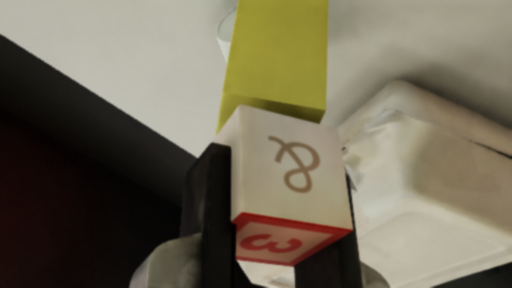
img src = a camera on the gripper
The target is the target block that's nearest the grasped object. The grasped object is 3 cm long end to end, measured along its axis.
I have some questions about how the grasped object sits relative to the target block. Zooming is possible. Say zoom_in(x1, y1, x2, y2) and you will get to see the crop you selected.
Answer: zoom_in(160, 48, 400, 288)
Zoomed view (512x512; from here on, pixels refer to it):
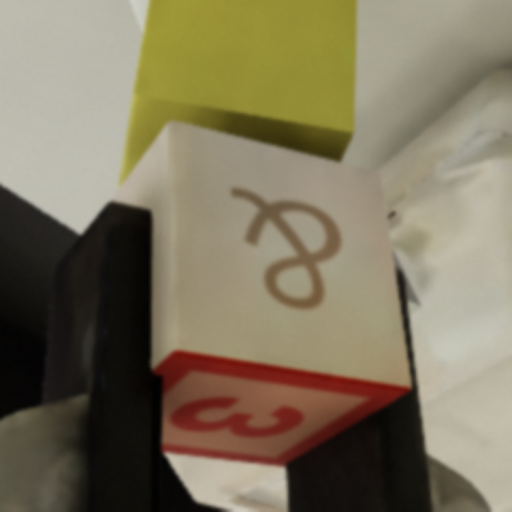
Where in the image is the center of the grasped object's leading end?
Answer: (226, 203)
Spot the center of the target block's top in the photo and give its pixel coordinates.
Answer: (225, 177)
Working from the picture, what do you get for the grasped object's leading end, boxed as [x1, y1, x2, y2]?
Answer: [82, 116, 383, 272]
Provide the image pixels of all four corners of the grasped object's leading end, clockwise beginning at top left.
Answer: (169, 116), (383, 170), (271, 272), (82, 234)
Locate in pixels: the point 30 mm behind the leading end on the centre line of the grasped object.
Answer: (237, 417)
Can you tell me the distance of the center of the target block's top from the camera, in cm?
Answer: 14.5 cm
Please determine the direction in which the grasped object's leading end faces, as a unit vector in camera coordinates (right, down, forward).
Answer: [-0.03, -0.85, 0.52]
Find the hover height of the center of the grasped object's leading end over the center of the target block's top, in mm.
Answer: 4 mm
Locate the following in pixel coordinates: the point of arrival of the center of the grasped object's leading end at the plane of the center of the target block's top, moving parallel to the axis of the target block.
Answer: (229, 177)
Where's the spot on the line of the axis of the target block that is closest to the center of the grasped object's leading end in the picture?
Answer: (222, 204)
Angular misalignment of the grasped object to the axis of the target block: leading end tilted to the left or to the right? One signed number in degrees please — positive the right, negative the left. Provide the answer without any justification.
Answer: -7.6
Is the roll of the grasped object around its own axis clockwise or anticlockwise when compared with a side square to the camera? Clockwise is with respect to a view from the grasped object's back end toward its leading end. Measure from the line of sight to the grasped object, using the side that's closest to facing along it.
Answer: clockwise
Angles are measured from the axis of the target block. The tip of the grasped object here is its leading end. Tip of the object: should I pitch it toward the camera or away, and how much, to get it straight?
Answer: Away, 2.2°
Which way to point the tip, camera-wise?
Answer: Away from the camera.
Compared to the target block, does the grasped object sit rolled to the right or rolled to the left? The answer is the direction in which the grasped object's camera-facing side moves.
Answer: right
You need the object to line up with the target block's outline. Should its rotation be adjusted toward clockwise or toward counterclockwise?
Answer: It should be adjusted toward counterclockwise.
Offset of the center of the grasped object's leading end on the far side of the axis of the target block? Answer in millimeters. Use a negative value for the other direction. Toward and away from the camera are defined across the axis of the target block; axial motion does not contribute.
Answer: 0
